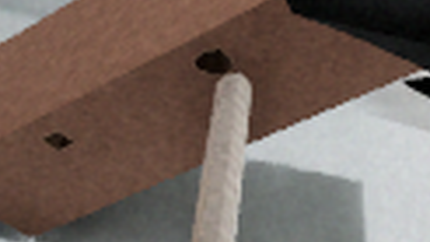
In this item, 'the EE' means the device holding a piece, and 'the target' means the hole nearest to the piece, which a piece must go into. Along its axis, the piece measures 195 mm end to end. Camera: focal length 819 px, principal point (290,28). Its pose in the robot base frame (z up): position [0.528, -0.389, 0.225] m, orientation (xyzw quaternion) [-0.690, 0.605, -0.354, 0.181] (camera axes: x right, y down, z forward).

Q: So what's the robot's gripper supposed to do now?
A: Tilt the piece's rear end 8 deg away from the camera, pivoting on its leading end. Move the piece 0.0045 m left and 0.0022 m towards the camera. Then slide it straight in.

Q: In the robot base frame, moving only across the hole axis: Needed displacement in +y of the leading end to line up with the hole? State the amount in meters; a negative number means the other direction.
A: 0.0048

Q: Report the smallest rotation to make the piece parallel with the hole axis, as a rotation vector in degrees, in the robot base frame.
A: [0, -8, 3]

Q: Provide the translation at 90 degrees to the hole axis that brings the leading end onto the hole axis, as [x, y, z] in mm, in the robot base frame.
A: [0.0, 4.8, 1.5]

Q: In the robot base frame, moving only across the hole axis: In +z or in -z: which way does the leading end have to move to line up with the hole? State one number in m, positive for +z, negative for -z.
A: 0.0015

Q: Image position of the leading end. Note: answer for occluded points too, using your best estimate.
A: (234,86)

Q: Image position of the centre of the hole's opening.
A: (214,63)

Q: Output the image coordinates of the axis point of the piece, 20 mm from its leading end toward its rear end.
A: (224,159)

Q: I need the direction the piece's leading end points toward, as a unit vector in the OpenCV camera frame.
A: [0.03, -0.60, 0.80]

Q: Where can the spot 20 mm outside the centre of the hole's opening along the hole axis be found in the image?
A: (205,144)

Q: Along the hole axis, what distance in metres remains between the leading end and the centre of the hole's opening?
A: 0.0036 m

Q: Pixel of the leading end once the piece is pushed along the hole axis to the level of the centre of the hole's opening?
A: (235,73)
